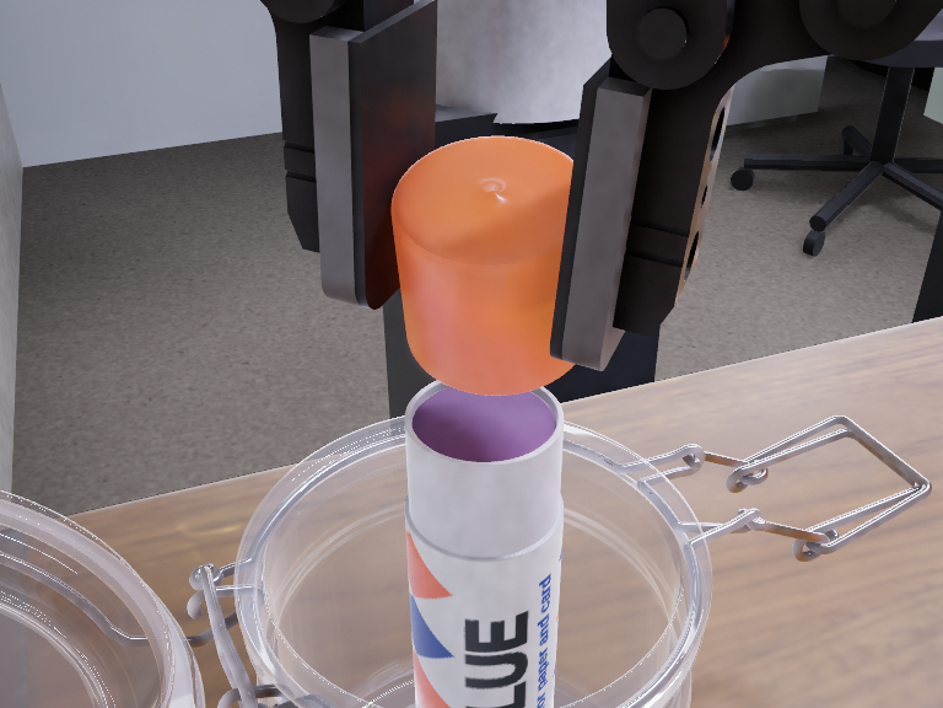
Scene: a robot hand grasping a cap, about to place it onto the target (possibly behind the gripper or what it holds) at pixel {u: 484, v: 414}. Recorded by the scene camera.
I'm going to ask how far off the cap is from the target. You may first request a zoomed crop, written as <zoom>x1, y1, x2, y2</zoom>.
<zoom>240, 80, 770, 610</zoom>
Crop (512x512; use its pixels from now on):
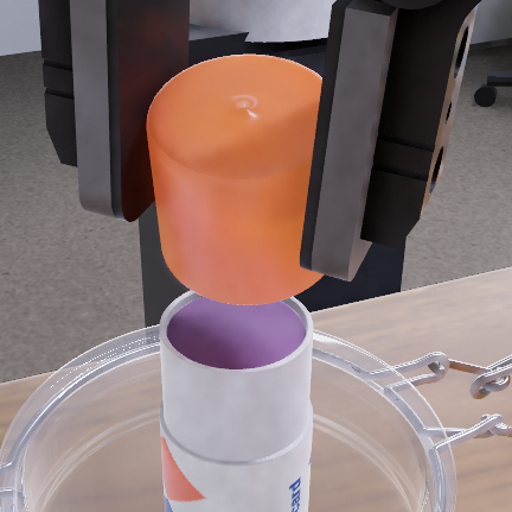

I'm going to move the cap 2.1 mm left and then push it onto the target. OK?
No. Swing the cap's upper end 2 degrees right and 15 degrees farther from the camera, pivoting on its bottom. Then make that move, and slide it straight on.
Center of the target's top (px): [236, 323]
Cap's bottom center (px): [249, 237]
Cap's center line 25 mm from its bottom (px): [244, 109]
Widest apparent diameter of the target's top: 154 px
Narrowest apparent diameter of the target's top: 92 px
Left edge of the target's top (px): [158, 323]
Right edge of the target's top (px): [314, 324]
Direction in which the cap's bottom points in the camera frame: [0.05, 0.66, 0.75]

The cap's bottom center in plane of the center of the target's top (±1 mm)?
No
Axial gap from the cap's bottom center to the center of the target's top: 16.6 mm
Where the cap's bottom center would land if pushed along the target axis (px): [249, 324]
